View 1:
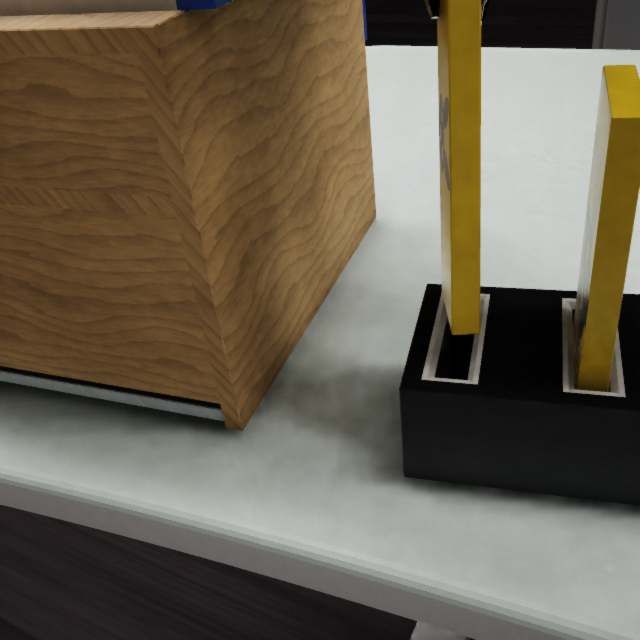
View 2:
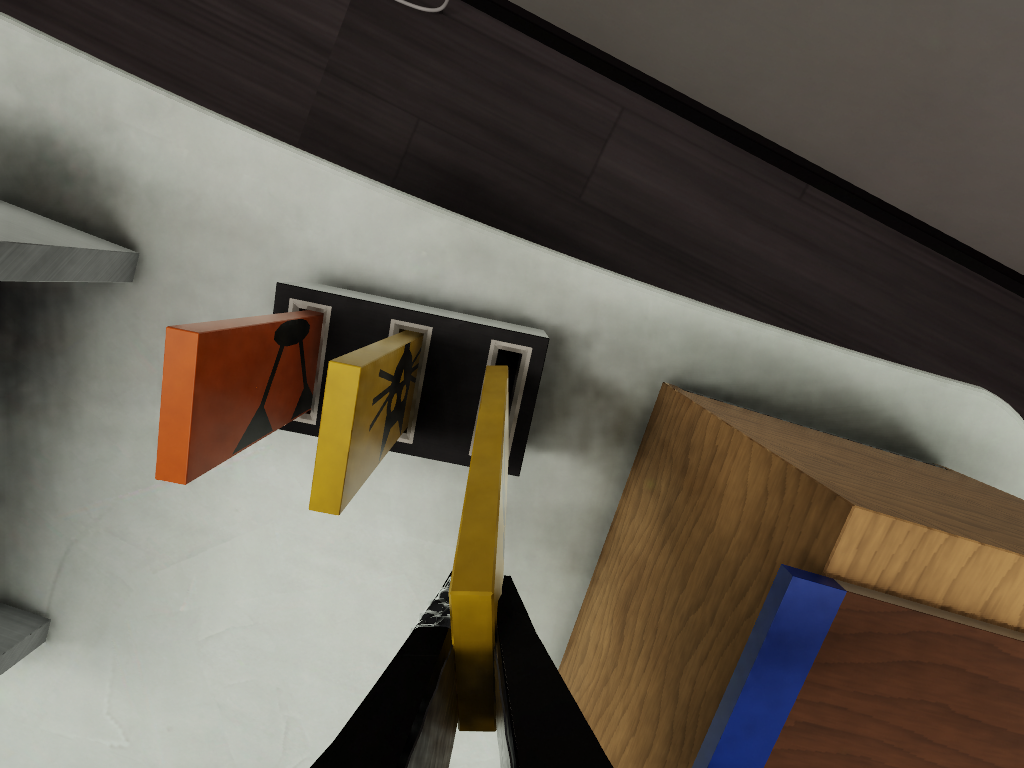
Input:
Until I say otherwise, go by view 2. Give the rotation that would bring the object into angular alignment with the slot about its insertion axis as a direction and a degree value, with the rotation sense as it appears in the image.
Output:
clockwise 11 deg
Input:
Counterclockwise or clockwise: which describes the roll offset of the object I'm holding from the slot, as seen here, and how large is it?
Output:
Counterclockwise, 11°.
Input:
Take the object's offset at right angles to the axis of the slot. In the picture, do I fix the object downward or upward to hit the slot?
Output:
Fix it upward in the picture.
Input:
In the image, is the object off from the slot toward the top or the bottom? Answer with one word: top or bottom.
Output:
bottom
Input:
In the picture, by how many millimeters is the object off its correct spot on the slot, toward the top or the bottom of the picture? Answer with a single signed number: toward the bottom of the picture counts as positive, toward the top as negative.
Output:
+1.9 mm
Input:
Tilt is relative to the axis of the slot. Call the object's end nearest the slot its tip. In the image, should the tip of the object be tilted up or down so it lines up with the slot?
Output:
down
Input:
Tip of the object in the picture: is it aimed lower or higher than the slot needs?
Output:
higher
